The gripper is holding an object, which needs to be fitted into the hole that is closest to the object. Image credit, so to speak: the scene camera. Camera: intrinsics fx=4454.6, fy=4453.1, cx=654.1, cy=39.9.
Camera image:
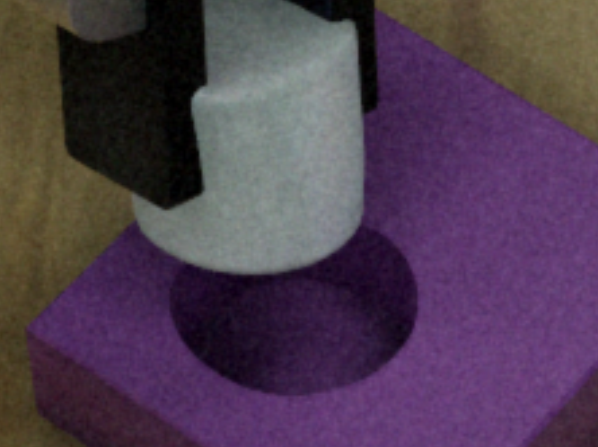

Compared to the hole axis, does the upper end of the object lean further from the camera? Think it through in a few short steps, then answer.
If it were straight, the object would be seen about 35° from end-on
It's seen about 58° from end-on
Its upper end leans 58 - 35 = 23° further from the camera, so its lower end points nearer to the camera
So: yes
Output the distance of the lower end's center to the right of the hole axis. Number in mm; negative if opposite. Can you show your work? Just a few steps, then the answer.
Lower end at (251, 228), hole at (293, 301)
Gap along the axis ≈ 6.4 mm
Pushed straight in, it lands at (253, 256)
Its miss has a component of 37.4 px to the left
Scale that way ≈ 7.65 px/mm
Offset = 37.4 / 7.65 = 4.9 mm
So: -4.9
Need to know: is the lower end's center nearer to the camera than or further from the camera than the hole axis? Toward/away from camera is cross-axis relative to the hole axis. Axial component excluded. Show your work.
Lower end at (251, 228), hole at (293, 301)
Gap along the axis ≈ 6.4 mm
Pushed straight in, it lands at (253, 256)
Its miss has a component of 47.4 px further from the camera
Scale that way ≈ 6.26 px/mm
Offset = 47.4 / 6.26 = 7.6 mm
So: further
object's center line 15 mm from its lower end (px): (245, 129)
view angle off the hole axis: 34 degrees
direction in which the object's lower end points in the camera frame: [0.00, 0.87, 0.50]
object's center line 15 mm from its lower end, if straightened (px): (246, 160)
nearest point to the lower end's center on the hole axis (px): (292, 273)
